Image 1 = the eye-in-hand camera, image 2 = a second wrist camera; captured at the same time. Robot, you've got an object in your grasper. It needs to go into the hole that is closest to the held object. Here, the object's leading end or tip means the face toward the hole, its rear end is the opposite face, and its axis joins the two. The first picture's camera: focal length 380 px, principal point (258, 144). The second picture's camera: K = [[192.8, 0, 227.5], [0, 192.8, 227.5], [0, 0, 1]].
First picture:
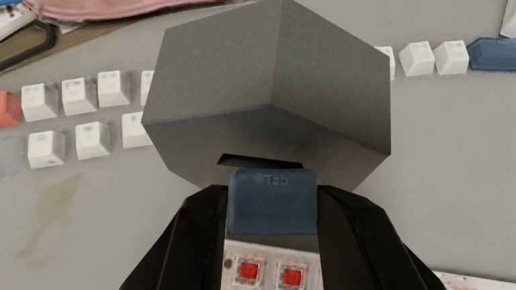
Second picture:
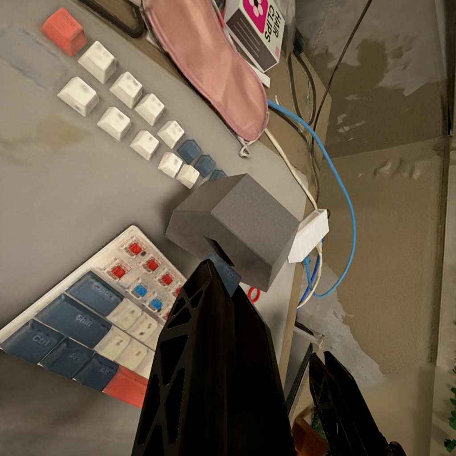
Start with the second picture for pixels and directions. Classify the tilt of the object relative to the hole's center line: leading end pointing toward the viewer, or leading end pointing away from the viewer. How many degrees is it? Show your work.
If it were straight, the object would be seen about 73° from end-on
It's seen about 81° from end-on
Its rear end leans 81 - 73 = 8° away from the viewer, so its leading end points toward the viewer
Answer: toward, 8 degrees
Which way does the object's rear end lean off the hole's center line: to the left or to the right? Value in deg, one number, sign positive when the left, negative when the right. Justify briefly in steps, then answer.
Leading end at (228, 265)
10 mm back along its center line: (219, 279)
If it were straight, that would be at (218, 278)
The difference has a component of 1.2 px to the right
At about 1.75 px/mm, that's 1.2 / 1.75 = 0.7 mm
Its rear end leans asin(0.7 / 10) = 4° that way, so its leading end points to the left
Answer: -4
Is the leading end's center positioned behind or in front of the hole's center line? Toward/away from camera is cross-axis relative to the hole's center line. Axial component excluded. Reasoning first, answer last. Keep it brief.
The second picture: leading end at (228, 265), hole at (220, 252)
The first picture: leading end at (274, 170), hole at (261, 164)
Let g be the gap along the axis, d the offset away from the second picture's camera, and s the offset to the right in the second picture
s ≈ 8.7 mm
In the second picture it looks 2.7 mm out along the axis: 0.95 g + 0.32 d - 0.01 s = 2.7
In the first picture it looks 4.0 mm across the axis (right is positive): 0.62 d + 0.78 s = 4.0
Solving: g = 4.4 mm, d = -4.5 mm
Answer: in front
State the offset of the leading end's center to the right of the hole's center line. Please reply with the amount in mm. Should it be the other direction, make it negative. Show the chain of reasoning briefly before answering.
Leading end at (228, 265), hole at (220, 252)
Gap along the axis ≈ 4.4 mm
Pushed straight in, it lands at (233, 259)
Its miss has a component of 14.2 px to the right
Scale that way ≈ 1.62 px/mm
Offset = 14.2 / 1.62 = 8.8 mm
Answer: +8.8
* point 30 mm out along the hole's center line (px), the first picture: (249, 262)
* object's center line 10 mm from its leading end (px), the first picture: (275, 204)
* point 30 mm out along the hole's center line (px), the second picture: (188, 292)
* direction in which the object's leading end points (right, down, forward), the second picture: [0.55, -0.77, 0.32]
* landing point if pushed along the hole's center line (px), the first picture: (276, 155)
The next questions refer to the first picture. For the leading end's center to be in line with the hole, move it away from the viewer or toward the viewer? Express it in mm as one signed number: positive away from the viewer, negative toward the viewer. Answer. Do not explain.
+8.9
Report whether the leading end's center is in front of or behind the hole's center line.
in front
